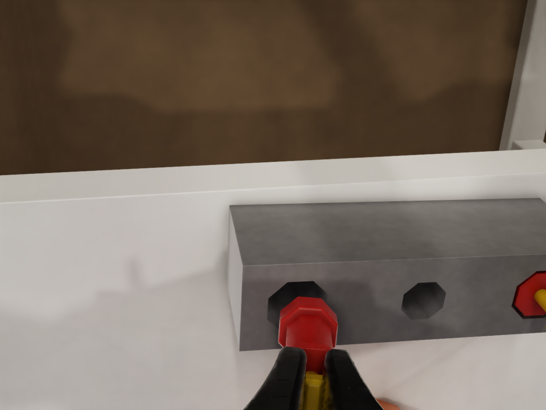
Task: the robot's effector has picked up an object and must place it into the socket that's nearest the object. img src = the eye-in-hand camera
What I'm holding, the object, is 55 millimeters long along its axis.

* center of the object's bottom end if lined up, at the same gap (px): (301, 318)
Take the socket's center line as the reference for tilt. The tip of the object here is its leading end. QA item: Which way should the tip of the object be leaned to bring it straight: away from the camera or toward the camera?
The tip should be leaned 17° toward the camera.
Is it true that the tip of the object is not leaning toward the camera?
Yes
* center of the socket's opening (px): (298, 307)
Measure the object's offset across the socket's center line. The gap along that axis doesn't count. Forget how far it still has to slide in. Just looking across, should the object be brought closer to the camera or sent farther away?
closer
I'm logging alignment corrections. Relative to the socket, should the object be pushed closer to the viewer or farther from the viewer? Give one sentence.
It should be pushed closer to the viewer.
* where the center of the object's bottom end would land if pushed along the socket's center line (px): (303, 311)
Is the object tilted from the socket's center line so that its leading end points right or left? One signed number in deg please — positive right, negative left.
6
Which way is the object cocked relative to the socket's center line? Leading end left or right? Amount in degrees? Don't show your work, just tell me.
right, 6°
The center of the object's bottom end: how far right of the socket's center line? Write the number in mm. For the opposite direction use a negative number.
1.4
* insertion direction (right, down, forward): [-0.16, -0.46, 0.87]
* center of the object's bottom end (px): (307, 322)
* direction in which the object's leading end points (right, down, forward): [0.03, -0.22, 0.97]
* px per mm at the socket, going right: 2.9
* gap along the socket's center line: 6.0 mm
